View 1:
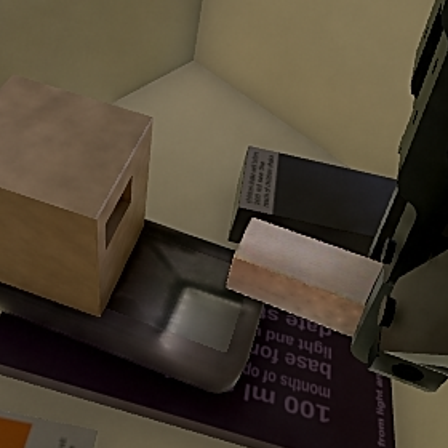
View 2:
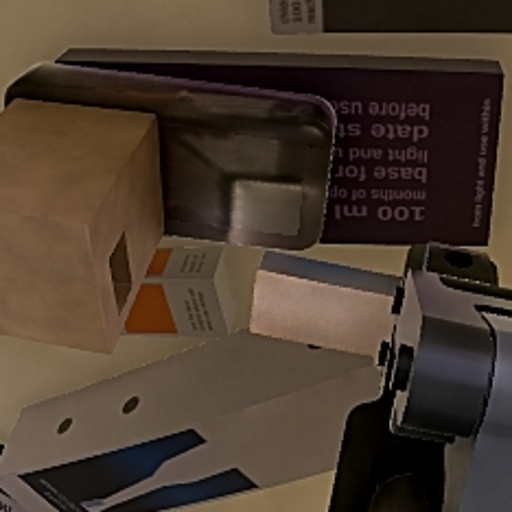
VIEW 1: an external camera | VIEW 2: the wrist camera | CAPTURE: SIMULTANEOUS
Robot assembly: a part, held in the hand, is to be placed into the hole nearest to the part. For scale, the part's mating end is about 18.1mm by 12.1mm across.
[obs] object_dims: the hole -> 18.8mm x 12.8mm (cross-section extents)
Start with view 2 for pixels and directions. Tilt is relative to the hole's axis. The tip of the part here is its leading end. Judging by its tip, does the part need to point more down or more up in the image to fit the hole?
down
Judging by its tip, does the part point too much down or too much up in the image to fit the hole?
up
